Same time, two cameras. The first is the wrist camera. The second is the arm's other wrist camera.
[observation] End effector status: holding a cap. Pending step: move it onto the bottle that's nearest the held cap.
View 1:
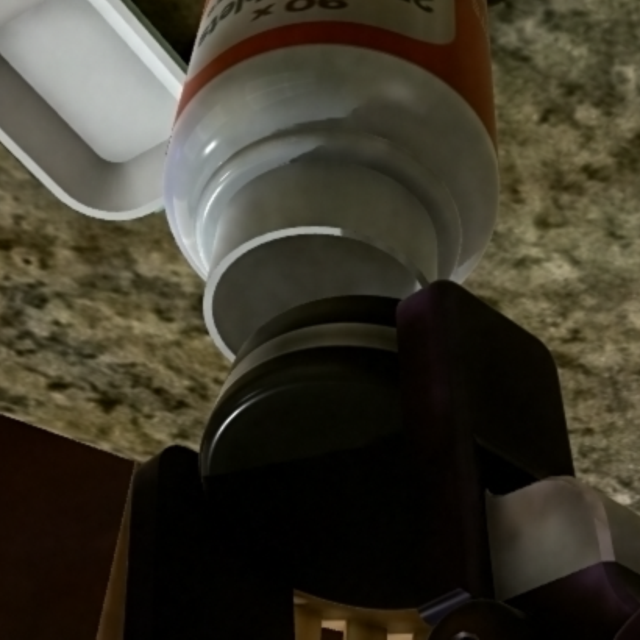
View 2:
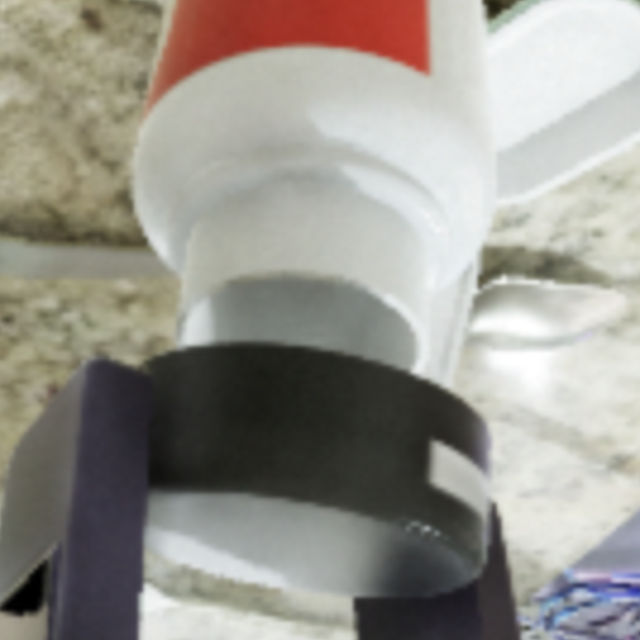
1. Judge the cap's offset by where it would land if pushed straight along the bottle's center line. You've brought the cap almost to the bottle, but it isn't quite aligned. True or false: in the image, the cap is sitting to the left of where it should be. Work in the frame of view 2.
False
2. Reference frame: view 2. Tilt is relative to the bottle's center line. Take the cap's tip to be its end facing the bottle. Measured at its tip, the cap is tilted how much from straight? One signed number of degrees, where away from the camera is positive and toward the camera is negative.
-9.6°
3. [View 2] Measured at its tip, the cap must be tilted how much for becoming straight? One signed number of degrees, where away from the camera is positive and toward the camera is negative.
+9.6°
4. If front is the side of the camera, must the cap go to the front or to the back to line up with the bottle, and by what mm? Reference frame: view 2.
To the back, 9.0 mm.
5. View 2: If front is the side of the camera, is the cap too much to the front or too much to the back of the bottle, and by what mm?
Too much to the front, 9.0 mm.
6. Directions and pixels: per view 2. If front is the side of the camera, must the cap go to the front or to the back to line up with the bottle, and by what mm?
To the back, 9.0 mm.
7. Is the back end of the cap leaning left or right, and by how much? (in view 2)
Left, 4.0°
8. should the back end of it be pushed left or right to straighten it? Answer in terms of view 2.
right
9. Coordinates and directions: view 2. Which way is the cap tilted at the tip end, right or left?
Right
